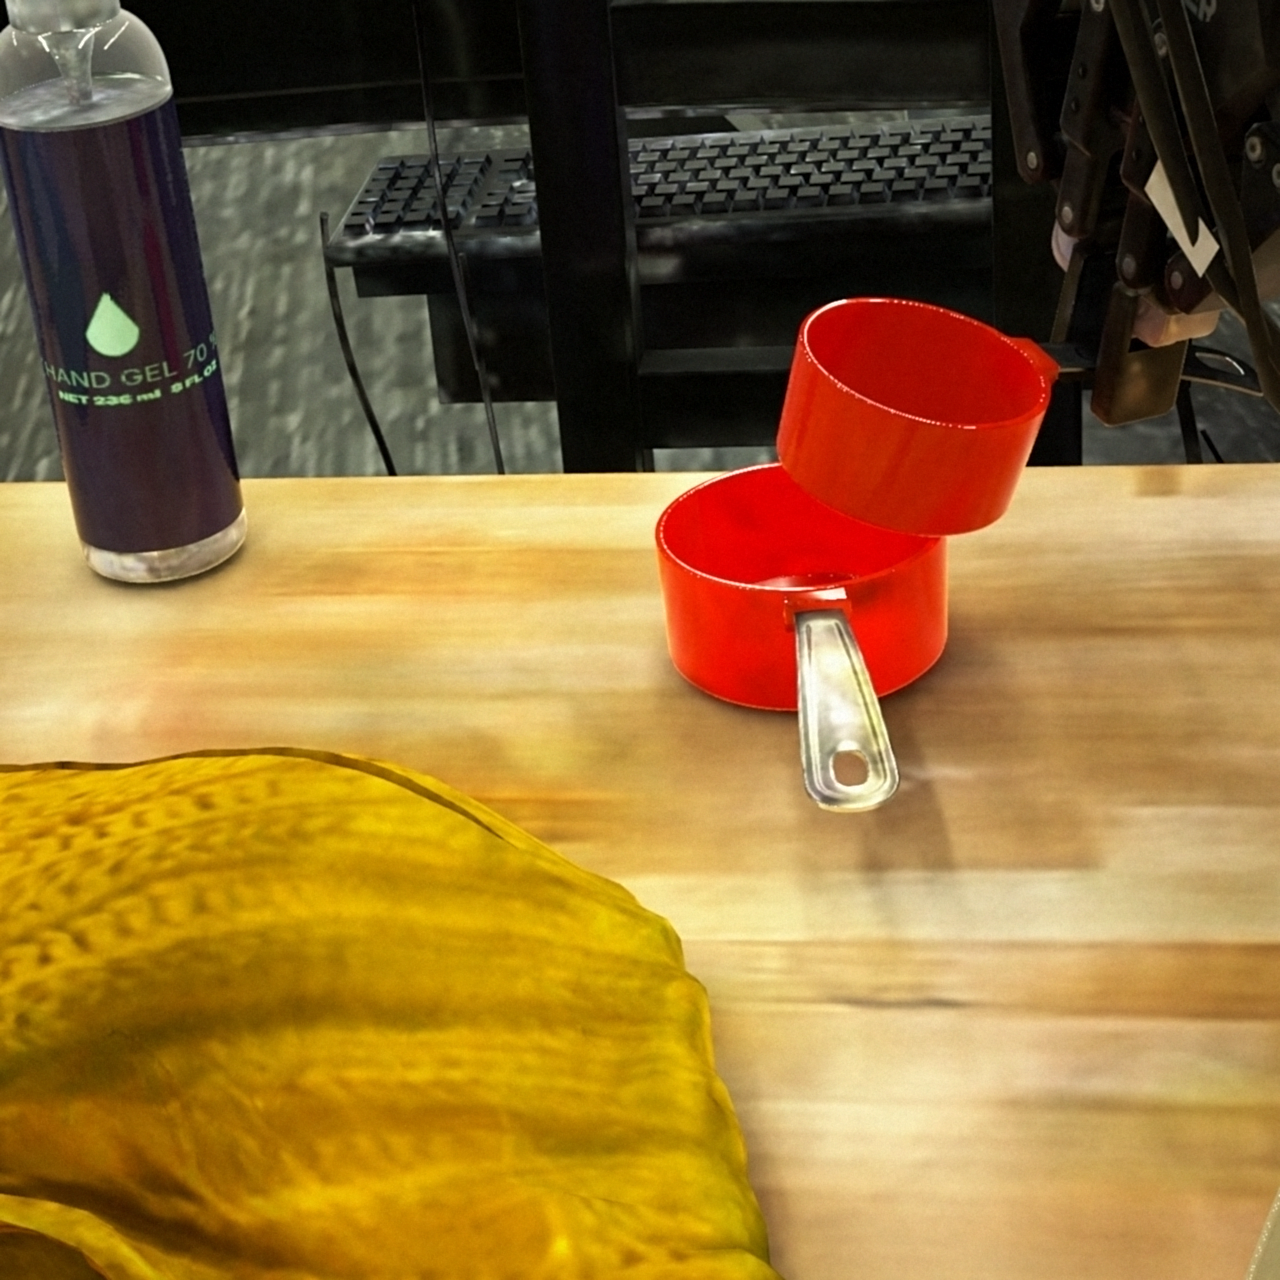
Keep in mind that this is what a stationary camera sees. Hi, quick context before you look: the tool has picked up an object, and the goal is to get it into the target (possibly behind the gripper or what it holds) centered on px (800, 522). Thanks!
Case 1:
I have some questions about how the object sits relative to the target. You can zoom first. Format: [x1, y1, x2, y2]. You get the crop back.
[520, 40, 1280, 800]
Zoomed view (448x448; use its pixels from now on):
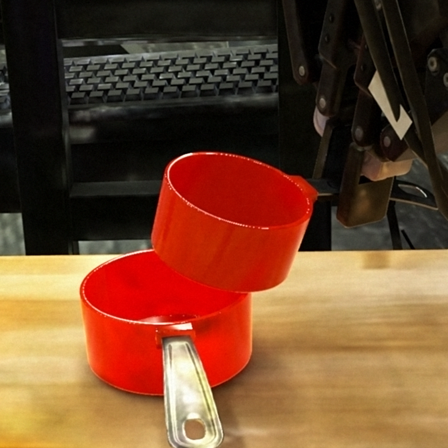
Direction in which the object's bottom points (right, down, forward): [-0.19, 0.81, 0.55]
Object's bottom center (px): (219, 255)
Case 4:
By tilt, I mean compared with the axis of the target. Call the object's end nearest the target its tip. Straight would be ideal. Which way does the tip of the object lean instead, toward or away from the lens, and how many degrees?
Away from the lens, 5°
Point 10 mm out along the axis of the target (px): (163, 262)
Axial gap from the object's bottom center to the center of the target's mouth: 10.4 mm
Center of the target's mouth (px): (165, 284)
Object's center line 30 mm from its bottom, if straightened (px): (217, 189)
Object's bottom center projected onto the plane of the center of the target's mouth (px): (220, 277)
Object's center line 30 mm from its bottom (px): (237, 193)
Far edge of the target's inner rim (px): (164, 249)
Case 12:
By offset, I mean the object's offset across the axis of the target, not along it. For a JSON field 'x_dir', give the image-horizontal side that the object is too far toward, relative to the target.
right
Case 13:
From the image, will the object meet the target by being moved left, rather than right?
Yes
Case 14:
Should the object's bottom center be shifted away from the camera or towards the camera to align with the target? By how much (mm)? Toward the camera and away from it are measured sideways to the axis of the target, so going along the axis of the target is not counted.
Towards, 3.2 mm
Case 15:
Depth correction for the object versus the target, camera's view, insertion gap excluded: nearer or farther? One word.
nearer
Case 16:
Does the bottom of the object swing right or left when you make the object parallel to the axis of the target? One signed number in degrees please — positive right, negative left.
16
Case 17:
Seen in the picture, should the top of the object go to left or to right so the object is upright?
left
